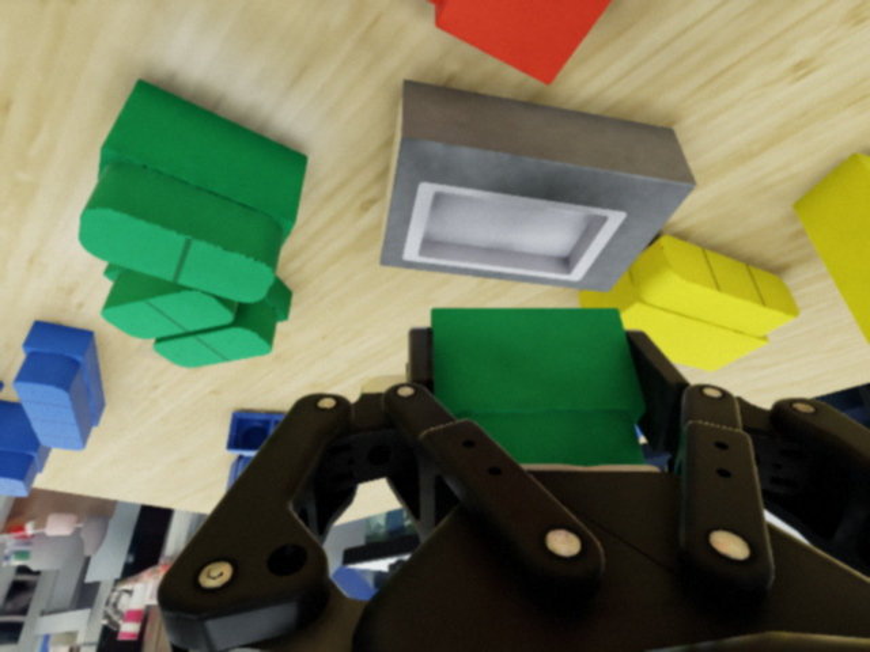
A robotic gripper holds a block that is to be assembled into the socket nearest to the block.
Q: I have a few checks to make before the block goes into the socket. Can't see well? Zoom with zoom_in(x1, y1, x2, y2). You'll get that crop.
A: zoom_in(240, 160, 720, 640)
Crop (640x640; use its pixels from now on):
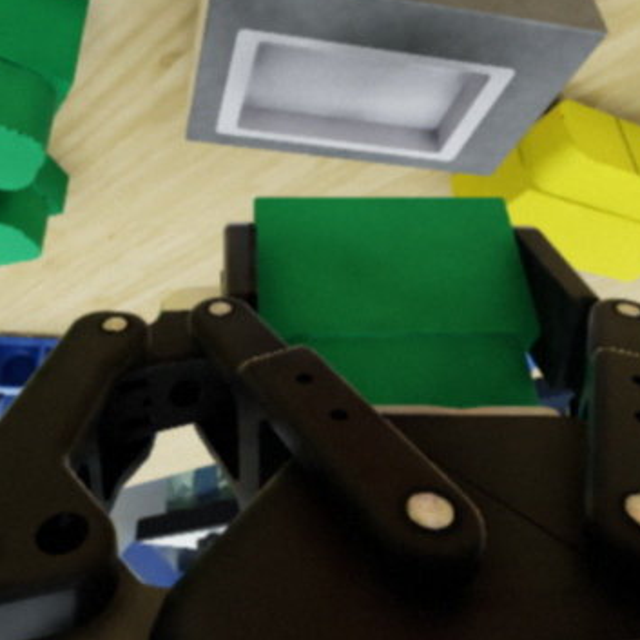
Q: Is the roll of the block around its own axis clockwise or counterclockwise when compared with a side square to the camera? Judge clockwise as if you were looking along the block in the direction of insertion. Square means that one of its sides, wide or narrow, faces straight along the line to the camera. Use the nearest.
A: clockwise
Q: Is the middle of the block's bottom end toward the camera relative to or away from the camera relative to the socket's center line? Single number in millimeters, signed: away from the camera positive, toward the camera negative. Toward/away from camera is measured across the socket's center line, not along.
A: 3.1
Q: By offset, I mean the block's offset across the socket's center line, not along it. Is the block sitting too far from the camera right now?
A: Yes
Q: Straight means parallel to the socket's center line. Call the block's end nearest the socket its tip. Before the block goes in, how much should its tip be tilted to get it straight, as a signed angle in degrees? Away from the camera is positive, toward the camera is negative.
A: -3.8°
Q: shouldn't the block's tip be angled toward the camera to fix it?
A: yes
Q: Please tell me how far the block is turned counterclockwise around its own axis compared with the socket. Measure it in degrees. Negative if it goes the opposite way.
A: 10.5
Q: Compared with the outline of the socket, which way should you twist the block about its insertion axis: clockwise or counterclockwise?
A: Twist it clockwise.
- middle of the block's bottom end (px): (370, 233)
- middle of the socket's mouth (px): (358, 103)
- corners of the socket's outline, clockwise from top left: (258, 40), (492, 75), (439, 153), (235, 128)
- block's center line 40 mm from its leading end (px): (389, 373)
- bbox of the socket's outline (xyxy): [235, 40, 492, 153]
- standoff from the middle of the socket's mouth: 43.7 mm
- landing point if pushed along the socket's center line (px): (356, 110)
